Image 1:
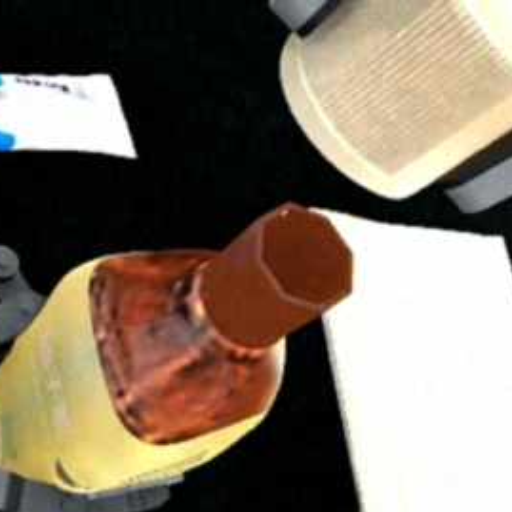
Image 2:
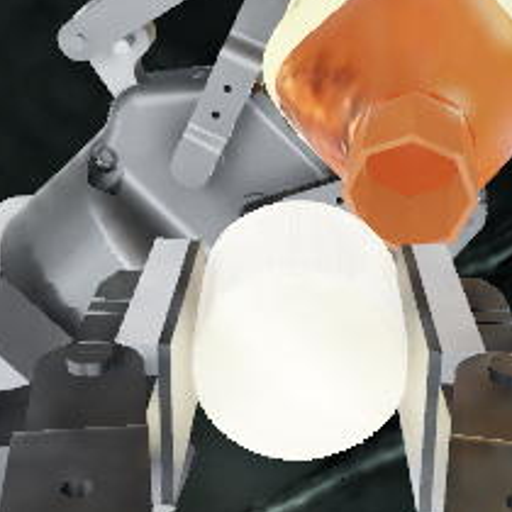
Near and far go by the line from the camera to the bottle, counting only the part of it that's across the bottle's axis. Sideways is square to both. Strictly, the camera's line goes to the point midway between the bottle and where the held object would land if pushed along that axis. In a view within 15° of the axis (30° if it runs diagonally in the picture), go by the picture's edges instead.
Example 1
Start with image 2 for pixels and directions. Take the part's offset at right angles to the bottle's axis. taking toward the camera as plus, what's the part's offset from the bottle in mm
-3 mm
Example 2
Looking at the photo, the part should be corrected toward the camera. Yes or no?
Yes
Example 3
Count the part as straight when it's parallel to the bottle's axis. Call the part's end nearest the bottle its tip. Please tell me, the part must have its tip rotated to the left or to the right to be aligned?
To the right.
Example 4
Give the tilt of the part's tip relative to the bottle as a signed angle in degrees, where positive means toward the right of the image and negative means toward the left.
-5.8°
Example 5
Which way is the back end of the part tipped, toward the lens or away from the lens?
Toward the lens
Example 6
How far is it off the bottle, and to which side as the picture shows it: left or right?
15 mm to the left
